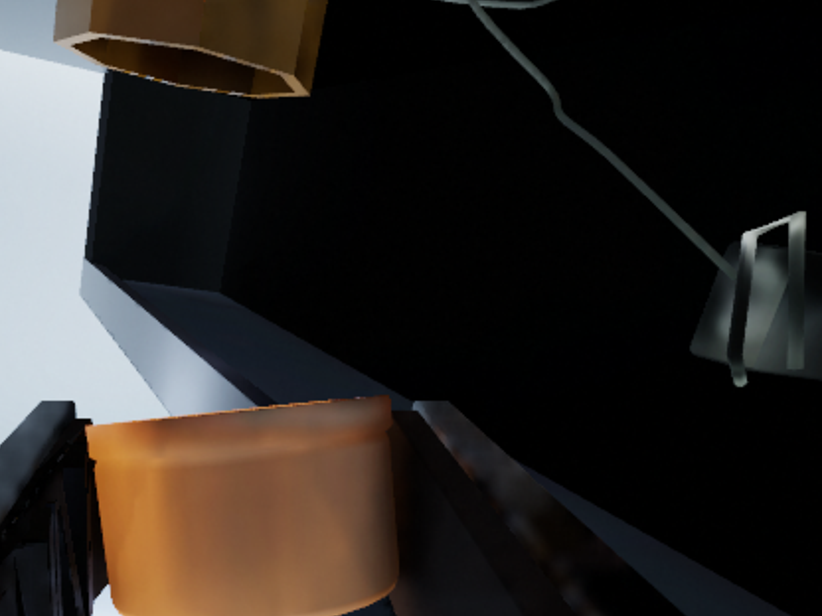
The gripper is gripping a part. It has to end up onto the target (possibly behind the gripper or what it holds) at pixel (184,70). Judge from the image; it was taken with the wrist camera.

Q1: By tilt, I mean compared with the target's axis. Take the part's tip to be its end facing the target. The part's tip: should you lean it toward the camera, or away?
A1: toward
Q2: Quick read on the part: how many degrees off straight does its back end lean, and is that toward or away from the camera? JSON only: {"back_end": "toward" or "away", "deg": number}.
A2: {"back_end": "toward", "deg": 16}
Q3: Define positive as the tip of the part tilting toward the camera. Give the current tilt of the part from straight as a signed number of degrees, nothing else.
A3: -16
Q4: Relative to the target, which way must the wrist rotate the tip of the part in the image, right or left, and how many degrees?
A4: Right, 15 degrees
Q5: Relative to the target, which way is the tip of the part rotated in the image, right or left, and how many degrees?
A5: Left, 15 degrees
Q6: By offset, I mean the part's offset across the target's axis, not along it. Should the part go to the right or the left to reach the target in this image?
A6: The left
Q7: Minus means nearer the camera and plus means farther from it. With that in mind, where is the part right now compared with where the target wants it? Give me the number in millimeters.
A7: -8.1 mm
